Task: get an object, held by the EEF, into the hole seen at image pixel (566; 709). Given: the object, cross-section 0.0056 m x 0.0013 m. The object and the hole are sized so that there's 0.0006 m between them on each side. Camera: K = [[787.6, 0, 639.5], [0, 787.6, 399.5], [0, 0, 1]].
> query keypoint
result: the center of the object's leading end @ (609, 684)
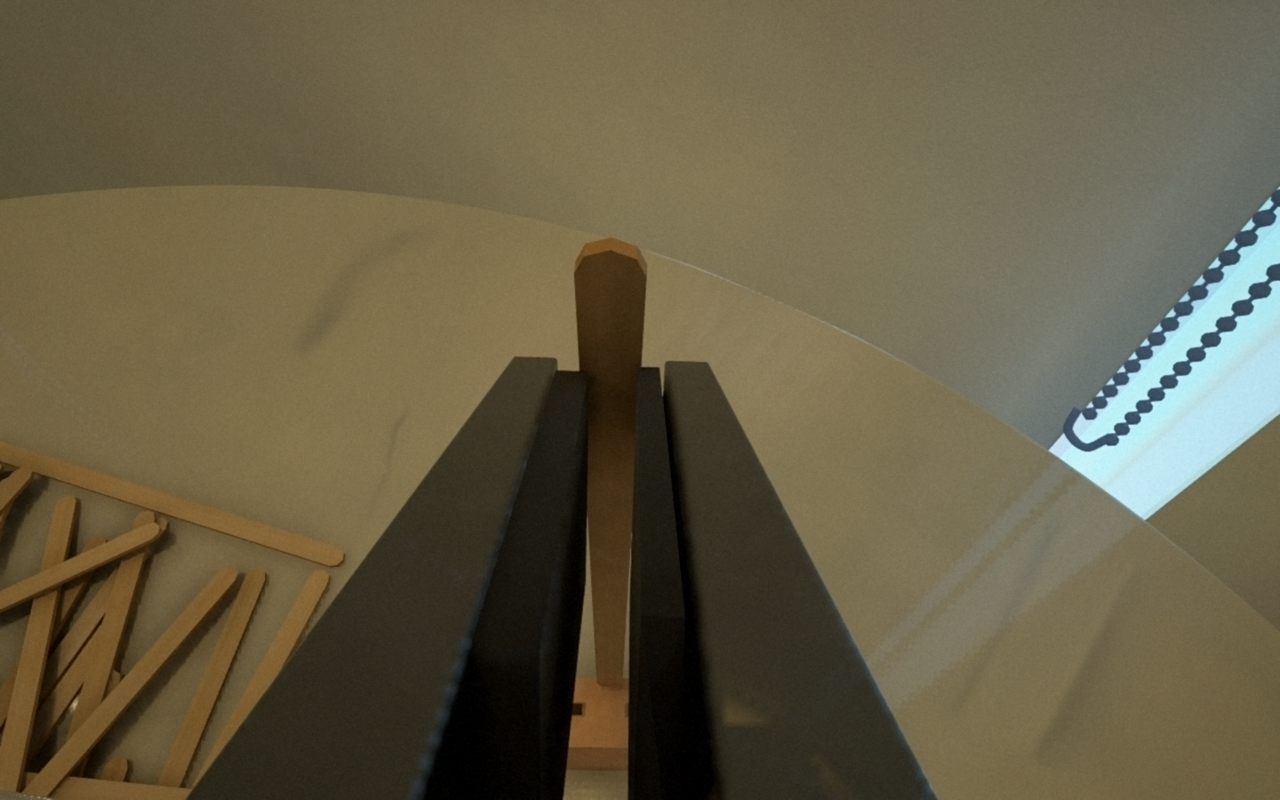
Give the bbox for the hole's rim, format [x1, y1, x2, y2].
[551, 703, 582, 715]
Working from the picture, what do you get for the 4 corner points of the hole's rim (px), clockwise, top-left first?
(551, 703), (582, 703), (582, 715), (551, 714)
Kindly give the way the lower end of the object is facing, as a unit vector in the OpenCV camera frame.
[-0.03, 0.54, 0.84]
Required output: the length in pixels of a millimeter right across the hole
4.5
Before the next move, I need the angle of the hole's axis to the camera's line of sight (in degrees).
13
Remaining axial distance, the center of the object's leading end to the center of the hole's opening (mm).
Unclear when looking along the axis: roughly 0 to 5 mm. A look from the side would settle it.
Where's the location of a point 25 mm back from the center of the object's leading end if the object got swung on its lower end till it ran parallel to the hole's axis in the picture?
(608, 651)
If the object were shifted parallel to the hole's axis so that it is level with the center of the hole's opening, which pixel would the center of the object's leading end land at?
(609, 687)
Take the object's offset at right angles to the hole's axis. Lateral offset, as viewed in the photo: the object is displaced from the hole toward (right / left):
Right
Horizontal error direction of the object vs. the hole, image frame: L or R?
R
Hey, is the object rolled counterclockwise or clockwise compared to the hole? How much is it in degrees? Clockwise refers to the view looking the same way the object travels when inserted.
2° clockwise
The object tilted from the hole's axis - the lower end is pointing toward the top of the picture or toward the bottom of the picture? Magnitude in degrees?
1° up
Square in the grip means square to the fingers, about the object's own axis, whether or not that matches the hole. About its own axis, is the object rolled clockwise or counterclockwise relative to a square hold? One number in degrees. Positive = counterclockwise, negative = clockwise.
-2
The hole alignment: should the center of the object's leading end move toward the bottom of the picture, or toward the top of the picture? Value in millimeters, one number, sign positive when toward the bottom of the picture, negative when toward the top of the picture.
+4.8
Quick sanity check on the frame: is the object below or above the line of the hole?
Above
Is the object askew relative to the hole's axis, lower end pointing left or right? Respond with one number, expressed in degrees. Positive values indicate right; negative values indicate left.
-1
